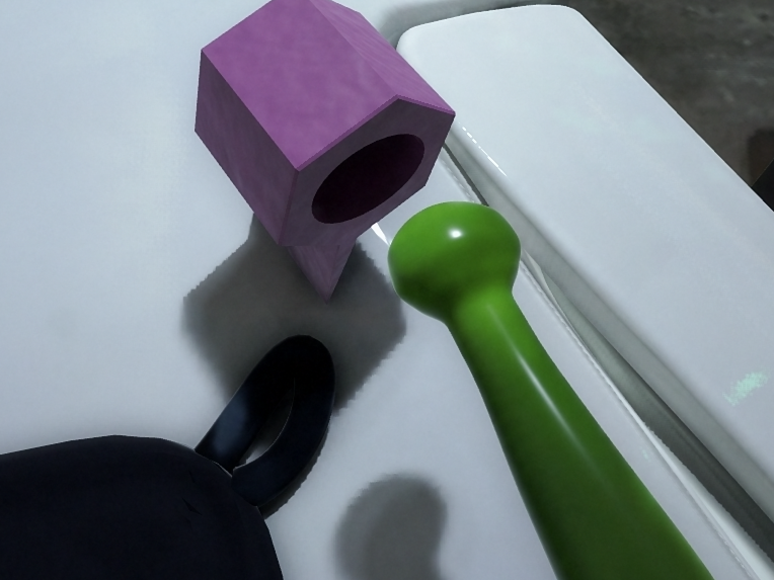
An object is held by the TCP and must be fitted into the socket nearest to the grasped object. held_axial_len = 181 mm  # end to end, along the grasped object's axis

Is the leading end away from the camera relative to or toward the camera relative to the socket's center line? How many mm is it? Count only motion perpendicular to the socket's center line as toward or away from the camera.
Toward, 11.9 mm
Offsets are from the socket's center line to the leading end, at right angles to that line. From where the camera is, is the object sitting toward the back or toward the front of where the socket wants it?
front
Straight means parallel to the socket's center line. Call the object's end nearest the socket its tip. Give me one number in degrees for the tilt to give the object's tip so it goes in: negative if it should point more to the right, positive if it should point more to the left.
+14°
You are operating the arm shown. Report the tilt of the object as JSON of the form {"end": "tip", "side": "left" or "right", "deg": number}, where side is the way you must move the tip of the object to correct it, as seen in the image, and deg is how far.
{"end": "tip", "side": "left", "deg": 14}
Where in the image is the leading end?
x=431, y=209
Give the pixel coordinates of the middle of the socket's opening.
x=370, y=179
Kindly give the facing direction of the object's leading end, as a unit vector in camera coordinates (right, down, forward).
[-0.38, -0.82, 0.43]
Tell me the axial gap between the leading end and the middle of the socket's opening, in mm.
16.7 mm
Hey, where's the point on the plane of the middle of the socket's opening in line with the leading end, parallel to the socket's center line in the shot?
x=368, y=137
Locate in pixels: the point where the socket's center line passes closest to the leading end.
x=427, y=247
